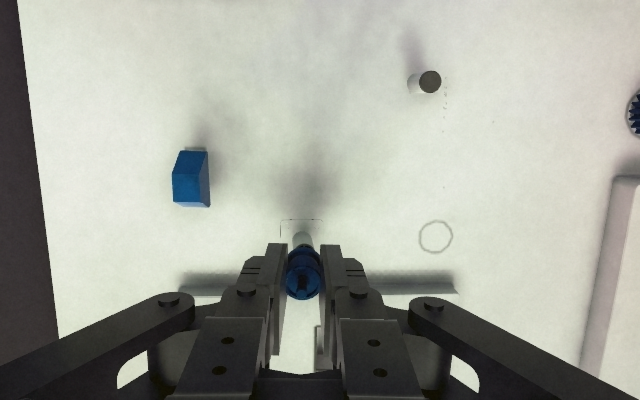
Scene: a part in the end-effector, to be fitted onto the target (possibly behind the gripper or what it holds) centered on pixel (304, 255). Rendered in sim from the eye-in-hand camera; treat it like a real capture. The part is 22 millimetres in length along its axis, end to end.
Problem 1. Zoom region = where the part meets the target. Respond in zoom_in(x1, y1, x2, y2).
zoom_in(240, 210, 340, 310)
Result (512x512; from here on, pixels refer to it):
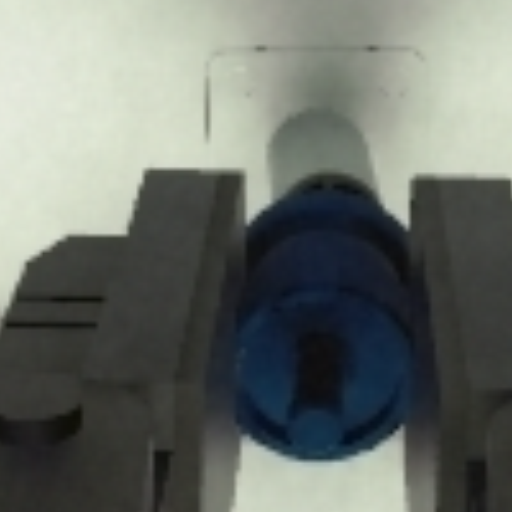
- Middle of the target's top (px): (330, 232)
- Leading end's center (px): (326, 274)
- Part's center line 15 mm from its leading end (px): (322, 373)
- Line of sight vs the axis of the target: 21°
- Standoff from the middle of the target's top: 1.5 mm
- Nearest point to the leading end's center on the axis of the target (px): (331, 240)
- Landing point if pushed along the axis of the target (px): (326, 266)
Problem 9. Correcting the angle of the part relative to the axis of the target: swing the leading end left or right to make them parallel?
Left
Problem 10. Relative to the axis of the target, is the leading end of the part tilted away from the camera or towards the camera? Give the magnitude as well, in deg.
4° towards
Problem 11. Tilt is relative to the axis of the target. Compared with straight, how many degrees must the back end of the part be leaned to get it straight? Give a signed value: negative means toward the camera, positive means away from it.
-4°
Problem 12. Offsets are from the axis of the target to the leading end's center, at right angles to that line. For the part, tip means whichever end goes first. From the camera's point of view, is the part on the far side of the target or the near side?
The far side
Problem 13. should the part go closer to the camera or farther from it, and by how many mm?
closer to the camera, 2.6 mm
